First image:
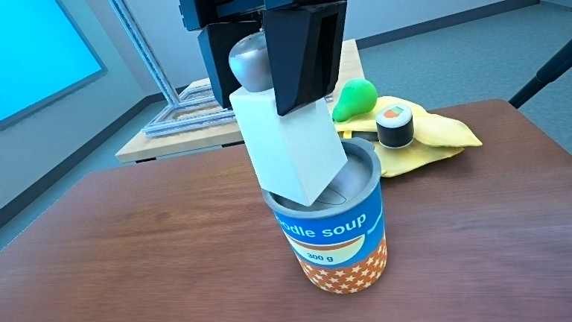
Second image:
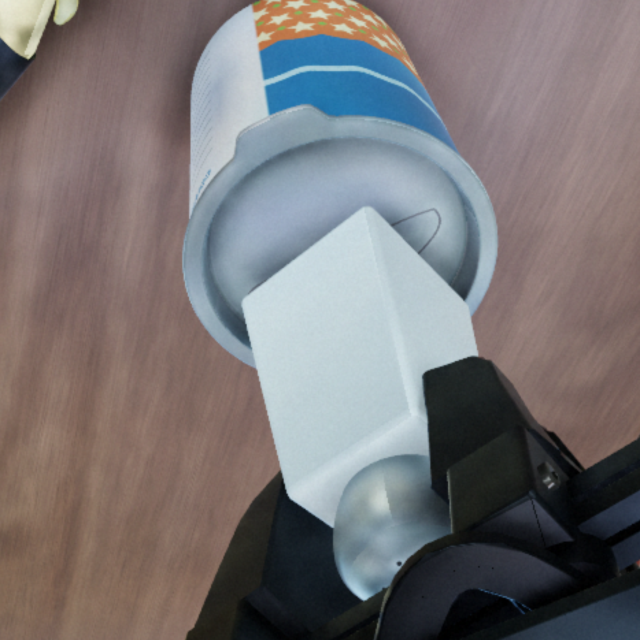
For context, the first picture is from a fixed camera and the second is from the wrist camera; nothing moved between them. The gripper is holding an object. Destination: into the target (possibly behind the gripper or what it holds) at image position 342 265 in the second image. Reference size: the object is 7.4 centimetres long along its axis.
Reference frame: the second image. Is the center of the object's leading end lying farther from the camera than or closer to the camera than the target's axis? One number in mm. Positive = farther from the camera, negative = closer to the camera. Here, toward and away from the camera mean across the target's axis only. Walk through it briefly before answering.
The second image: leading end at [356, 302], target at [342, 265]
The first image: leading end at [304, 175], target at [317, 171]
Let g be the gap along the axis, d the offset away from the second image's camera, and s the offset to the right in the second image
s ≈ 1.2 mm
In the second image it looks 8.2 mm out along the axis: 0.56 g + 0.83 d = 8.2
In the first image it looks -0.2 mm out along the axis: 0.79 g - 0.16 d - 0.59 s = -0.2
Solving: g = 2.3 mm, d = 8.3 mm
So: 8.3

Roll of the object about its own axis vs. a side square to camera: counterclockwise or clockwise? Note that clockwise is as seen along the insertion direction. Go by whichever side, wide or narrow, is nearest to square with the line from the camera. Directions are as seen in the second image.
Counterclockwise

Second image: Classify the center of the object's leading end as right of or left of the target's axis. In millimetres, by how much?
1.2 mm right

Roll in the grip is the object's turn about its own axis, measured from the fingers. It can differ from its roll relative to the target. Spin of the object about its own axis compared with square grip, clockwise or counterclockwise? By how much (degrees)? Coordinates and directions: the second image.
0 deg

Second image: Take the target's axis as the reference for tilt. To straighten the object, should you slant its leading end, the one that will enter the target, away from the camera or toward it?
away

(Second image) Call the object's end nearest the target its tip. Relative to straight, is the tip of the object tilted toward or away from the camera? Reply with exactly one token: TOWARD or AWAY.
TOWARD
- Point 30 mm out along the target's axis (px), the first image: [304, 124]
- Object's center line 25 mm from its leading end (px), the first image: [290, 137]
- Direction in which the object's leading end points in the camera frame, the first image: [0.31, 0.77, 0.56]
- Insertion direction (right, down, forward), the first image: [0.29, 0.78, 0.56]
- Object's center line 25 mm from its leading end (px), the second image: [373, 379]
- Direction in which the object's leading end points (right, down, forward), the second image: [-0.12, -0.65, 0.75]
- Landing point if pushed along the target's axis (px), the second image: [355, 295]
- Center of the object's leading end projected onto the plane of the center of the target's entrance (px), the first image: [305, 178]

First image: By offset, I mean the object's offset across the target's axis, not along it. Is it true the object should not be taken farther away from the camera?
No

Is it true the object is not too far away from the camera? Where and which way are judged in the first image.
Yes

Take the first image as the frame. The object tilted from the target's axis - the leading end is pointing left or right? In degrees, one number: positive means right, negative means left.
1

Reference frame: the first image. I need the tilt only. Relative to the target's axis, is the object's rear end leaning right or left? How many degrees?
1 deg left
